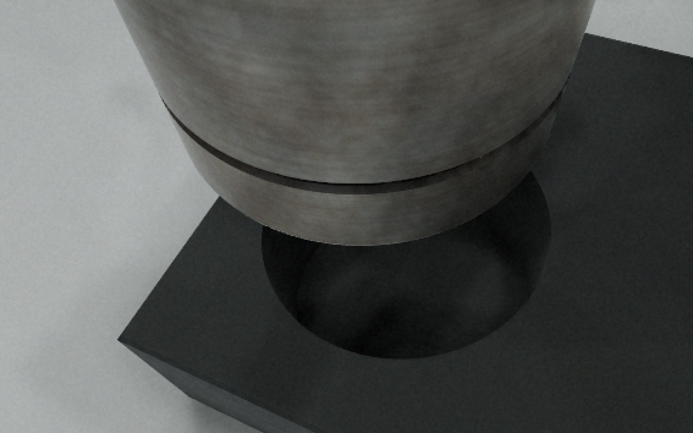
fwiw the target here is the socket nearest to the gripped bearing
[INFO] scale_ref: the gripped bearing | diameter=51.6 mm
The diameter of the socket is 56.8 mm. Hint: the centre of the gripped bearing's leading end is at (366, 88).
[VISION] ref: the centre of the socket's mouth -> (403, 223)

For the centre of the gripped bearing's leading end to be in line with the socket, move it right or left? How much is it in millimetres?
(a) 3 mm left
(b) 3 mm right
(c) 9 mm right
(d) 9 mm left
b

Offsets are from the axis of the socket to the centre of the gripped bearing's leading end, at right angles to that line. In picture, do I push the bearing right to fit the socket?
Yes

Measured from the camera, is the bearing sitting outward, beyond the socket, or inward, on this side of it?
Inward

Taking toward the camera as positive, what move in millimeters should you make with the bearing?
-2 mm

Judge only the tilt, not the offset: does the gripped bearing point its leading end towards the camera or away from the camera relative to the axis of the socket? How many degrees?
2 degrees away

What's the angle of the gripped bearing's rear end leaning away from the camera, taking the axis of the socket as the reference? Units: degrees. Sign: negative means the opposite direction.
-2

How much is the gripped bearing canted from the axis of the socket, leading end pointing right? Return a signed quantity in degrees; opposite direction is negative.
-4

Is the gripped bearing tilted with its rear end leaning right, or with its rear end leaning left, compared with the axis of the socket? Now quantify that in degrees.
4 degrees right
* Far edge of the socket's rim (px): (389, 117)
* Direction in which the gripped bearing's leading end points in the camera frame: [0.01, 0.44, 0.90]
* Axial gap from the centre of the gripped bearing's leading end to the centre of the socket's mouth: 37 mm
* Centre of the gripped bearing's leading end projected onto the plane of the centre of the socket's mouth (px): (387, 234)
